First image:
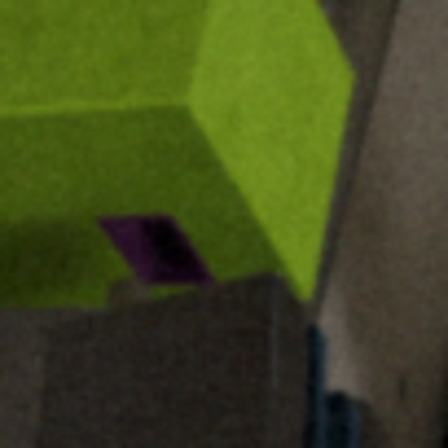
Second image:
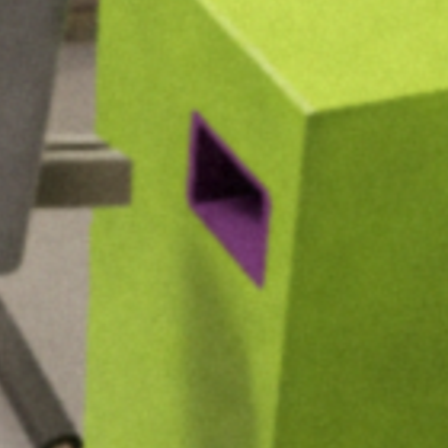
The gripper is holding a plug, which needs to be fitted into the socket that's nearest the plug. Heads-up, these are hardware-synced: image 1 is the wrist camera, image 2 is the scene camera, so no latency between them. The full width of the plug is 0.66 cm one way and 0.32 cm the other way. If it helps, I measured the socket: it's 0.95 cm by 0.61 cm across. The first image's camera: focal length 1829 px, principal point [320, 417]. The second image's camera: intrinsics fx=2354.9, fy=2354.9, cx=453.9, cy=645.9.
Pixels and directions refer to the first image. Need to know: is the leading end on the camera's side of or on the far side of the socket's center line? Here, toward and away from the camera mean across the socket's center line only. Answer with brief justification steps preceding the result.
The first image: leading end at [144, 298], socket at [157, 251]
The second image: leading end at [114, 170], socket at [227, 199]
Let g be the gap along the axis, d the offset away from the first image's camera, and s the offset to the right in the first image
s ≈ -0.2 mm
In the first image it looks 4.1 mm out along the axis: 0.87 g + 0.49 d = 4.1
In the second image it looks -3.1 mm across the axis (down is positive): 0.91 d - 0.42 s = -3.1
Solving: g = 6.7 mm, d = -3.5 mm
=> Camera's side
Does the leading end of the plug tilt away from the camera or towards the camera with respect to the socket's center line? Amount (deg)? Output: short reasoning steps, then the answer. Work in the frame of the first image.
If it were straight, the plug would be seen about 62° from end-on
It's seen about 55° from end-on
Its rear end leans 62 - 55 = 7° towards the camera, so its leading end points away from the camera
=> 7° away
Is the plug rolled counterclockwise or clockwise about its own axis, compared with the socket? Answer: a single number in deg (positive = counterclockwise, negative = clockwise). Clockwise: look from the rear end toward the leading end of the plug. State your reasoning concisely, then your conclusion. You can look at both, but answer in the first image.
Across its leading end, its midline runs from [129, 303] to [159, 292]
Matched to the socket, that would run from [127, 300] to [162, 295]
So it's rolled about 16° counterclockwise
=> 16
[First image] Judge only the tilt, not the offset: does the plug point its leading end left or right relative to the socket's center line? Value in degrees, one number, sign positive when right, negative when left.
-3
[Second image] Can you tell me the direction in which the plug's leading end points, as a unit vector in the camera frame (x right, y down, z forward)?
[0.87, -0.12, 0.47]
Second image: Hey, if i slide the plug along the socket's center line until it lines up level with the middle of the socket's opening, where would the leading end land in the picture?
[207, 153]
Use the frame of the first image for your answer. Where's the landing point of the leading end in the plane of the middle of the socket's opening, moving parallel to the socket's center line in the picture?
[160, 231]
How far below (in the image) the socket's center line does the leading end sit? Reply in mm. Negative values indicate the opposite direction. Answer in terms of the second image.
-3.1
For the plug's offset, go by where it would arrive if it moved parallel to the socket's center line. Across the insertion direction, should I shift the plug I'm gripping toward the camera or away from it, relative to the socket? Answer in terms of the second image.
I should shift it toward the camera.
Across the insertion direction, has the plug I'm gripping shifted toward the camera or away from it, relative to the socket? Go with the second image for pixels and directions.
It has shifted away from the camera.
